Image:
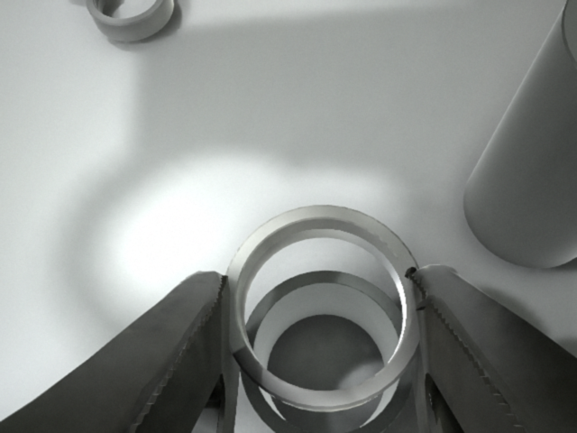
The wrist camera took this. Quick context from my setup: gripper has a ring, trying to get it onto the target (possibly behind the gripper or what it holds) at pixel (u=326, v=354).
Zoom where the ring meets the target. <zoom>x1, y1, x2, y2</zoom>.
<zoom>130, 73, 490, 433</zoom>
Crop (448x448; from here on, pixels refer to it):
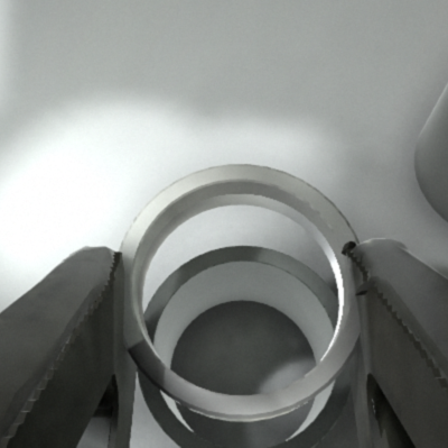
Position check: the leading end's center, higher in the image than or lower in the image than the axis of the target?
Higher
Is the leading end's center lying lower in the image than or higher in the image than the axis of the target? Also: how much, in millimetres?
4.8 mm higher
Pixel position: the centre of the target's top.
[244, 350]
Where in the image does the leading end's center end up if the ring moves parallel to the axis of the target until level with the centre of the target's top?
[239, 309]
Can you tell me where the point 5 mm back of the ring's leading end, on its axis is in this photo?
[239, 287]
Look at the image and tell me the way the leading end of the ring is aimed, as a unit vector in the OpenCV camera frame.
[0.07, 0.37, 0.92]
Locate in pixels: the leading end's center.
[239, 297]
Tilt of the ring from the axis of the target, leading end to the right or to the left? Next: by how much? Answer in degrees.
1° right
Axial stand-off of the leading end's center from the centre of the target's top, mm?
Can't tell exactly when looking along the axis: probably 0 to 9 mm. A side view would settle it.
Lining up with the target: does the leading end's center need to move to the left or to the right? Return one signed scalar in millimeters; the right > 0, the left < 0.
0.4
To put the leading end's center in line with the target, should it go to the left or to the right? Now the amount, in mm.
0.4 mm right
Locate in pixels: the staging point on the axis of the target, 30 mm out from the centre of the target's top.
[247, 288]
